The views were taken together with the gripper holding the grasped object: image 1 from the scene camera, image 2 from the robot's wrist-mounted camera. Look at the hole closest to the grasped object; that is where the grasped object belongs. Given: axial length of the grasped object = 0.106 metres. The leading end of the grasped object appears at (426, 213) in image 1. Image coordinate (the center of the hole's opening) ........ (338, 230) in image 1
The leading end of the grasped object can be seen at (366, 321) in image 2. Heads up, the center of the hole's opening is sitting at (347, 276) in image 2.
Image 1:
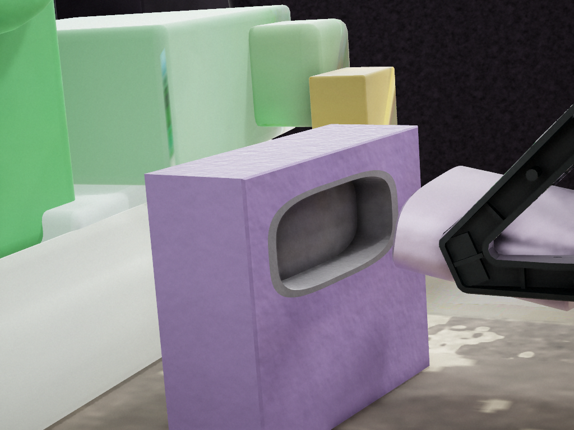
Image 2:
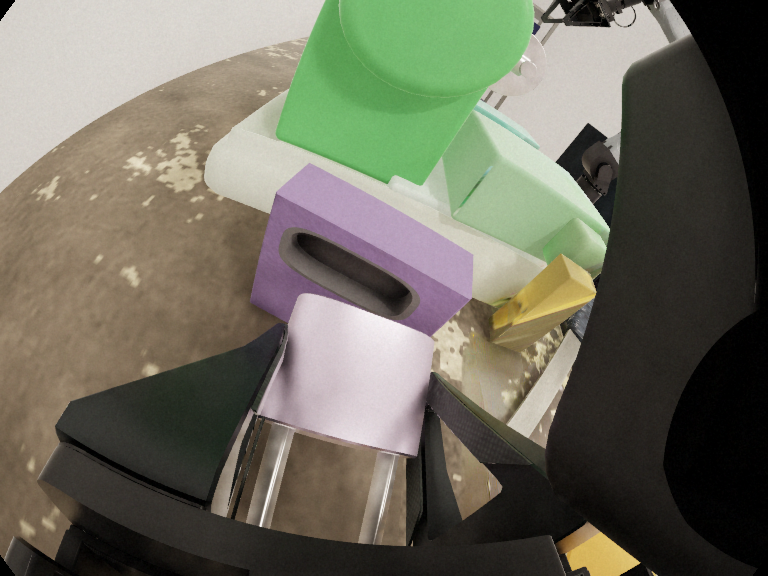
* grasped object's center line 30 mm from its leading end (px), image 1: (537, 239)
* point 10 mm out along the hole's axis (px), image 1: (371, 233)
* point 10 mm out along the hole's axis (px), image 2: (339, 292)
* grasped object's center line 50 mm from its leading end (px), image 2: (334, 457)
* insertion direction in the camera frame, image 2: [0.23, -0.66, 0.71]
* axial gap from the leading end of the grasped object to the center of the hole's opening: 19 mm
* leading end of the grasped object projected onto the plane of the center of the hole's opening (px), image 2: (379, 287)
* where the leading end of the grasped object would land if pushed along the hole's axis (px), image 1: (364, 209)

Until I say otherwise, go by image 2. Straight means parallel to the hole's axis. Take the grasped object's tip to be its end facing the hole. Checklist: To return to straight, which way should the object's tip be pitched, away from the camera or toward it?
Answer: The tip should be pitched 13° away from the camera.

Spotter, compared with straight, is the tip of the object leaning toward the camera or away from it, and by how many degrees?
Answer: Toward the camera, 13°

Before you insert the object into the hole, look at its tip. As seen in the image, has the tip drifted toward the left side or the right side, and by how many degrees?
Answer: The left side, 7 degrees

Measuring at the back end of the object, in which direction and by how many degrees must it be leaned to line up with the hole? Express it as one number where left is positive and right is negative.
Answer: +7°
